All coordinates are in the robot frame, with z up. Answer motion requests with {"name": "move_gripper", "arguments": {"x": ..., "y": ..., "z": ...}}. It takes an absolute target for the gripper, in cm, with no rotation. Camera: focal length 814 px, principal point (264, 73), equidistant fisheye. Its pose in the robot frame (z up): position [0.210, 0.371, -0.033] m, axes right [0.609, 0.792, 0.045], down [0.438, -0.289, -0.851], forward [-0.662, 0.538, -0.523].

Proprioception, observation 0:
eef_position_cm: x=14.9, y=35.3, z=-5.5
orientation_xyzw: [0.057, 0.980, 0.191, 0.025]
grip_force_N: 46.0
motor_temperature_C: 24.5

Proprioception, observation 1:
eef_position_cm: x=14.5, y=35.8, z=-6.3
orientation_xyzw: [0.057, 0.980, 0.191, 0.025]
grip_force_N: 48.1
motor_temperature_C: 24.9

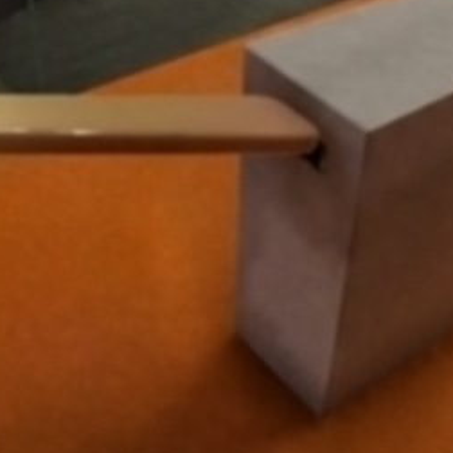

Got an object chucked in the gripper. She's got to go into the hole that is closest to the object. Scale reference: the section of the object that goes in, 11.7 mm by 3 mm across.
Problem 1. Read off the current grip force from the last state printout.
48.1 N

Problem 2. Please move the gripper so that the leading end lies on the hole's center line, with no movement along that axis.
{"name": "move_gripper", "arguments": {"x": 14.2, "y": 35.8, "z": -6.8}}

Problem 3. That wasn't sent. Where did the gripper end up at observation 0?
x=14.9, y=35.3, z=-5.5
